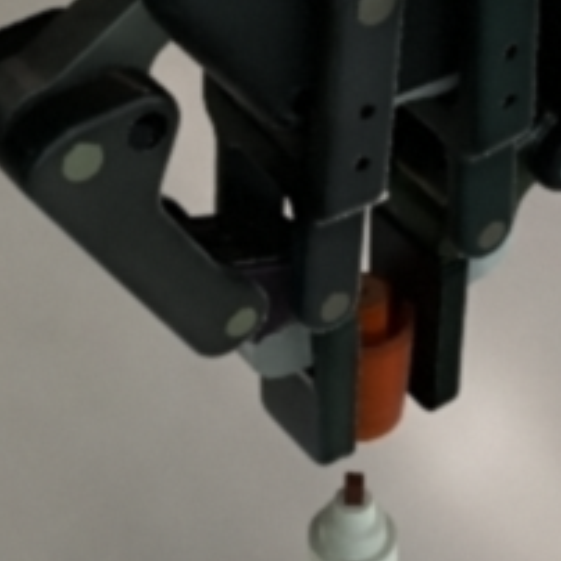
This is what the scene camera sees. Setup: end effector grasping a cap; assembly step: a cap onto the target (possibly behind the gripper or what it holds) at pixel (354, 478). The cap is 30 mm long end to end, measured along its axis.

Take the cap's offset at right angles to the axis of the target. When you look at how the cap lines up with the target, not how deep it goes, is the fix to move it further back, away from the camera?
No

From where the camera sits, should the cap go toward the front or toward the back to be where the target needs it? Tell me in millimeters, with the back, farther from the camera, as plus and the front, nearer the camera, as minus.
-4.7 mm

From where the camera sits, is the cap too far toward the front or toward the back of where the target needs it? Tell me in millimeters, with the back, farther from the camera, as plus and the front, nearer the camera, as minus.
+4.7 mm
